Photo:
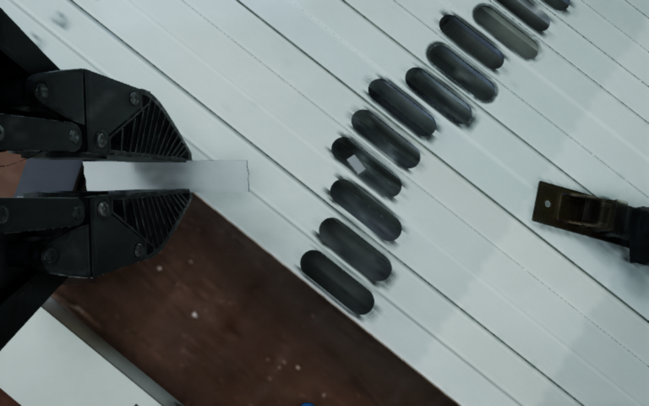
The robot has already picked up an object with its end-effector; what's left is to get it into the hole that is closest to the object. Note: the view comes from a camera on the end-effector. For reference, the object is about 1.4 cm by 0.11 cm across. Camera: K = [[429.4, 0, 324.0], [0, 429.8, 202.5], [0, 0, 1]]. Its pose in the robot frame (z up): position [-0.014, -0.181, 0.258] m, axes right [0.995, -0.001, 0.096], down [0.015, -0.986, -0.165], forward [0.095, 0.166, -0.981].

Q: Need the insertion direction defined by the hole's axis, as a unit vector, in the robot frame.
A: [-0.98, 0.22, 0.00]

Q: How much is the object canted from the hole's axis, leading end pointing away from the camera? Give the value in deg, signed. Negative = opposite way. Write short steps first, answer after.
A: If it were straight, the object would be seen about 64° from end-on
It's seen about 55° from end-on
Its rear end leans 64 - 55 = 9° nearer to the camera, so its leading end points further from the camera
Answer: +9

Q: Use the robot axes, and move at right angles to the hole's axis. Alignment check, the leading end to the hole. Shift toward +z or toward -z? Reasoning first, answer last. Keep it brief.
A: Move toward the bottom of the picture ≈ -1.3 mm, along [-0.21, -0.97, -0.12]
Move further from the camera ≈ 9.1 mm, along [0.03, 0.12, -0.99]
z: -1.3 × -0.12 + 9.1 × -0.99 = -8.9 mm
Answer: -z

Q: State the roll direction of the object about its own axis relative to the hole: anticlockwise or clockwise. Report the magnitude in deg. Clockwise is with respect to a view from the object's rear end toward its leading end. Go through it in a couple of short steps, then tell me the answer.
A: Across its leading end, its midline runs from (82, 161) to (87, 191)
Matched to the hole, that would run from (87, 161) to (83, 191)
So it's rolled about 25° anticlockwise
Answer: Anticlockwise, 25 deg

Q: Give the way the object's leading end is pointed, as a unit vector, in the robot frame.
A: [-0.98, 0.02, -0.20]

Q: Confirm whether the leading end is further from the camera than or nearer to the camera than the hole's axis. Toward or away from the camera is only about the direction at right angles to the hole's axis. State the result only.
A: Nearer

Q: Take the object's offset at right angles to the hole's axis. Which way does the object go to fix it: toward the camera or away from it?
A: Away from the camera, 9.1 mm.

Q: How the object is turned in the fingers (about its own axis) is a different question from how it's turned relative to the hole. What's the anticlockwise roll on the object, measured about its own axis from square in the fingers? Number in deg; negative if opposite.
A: +11

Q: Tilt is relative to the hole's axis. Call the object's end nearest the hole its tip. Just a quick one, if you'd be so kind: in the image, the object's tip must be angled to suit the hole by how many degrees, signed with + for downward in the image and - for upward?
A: -12°
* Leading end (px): (85, 176)
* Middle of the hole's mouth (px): (84, 173)
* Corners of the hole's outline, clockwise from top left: (87, 155), (91, 157), (80, 191), (76, 190)
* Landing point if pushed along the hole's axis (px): (73, 174)
